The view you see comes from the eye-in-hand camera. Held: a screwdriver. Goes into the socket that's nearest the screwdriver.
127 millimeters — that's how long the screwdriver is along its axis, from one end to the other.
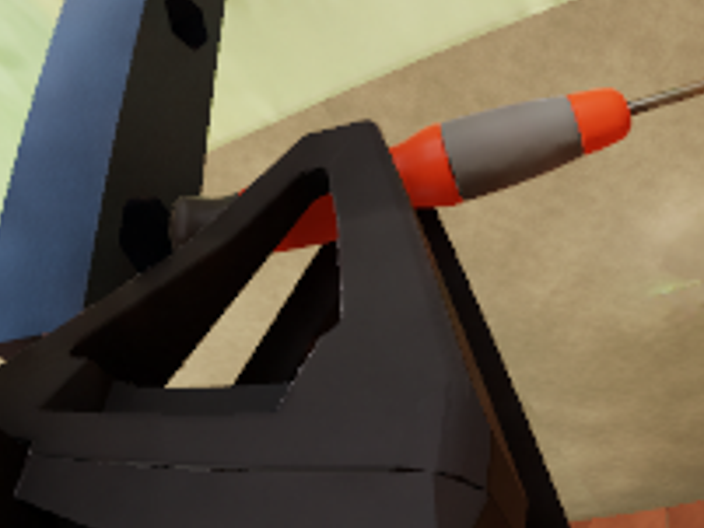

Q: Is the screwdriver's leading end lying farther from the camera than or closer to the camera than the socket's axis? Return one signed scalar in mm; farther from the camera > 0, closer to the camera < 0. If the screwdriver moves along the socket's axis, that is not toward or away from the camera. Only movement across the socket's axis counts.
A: +0.1
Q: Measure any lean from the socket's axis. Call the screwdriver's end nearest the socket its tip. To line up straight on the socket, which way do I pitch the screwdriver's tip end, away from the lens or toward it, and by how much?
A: Away from the lens, 12°
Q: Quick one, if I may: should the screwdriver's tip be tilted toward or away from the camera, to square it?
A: Away
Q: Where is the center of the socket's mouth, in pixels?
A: (152, 238)
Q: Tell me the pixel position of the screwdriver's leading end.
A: (184, 241)
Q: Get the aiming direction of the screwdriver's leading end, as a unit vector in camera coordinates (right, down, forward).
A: [-0.91, 0.28, 0.31]
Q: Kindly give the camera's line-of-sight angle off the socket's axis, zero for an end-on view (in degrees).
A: 48 degrees
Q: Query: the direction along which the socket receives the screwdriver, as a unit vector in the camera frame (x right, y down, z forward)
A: [-0.83, 0.26, 0.49]
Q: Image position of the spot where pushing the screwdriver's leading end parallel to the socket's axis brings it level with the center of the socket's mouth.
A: (155, 249)
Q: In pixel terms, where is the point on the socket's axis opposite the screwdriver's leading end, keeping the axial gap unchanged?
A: (181, 229)
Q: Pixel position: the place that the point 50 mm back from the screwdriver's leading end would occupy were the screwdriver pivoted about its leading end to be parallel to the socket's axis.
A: (421, 171)
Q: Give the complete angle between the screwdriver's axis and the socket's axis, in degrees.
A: 12 degrees
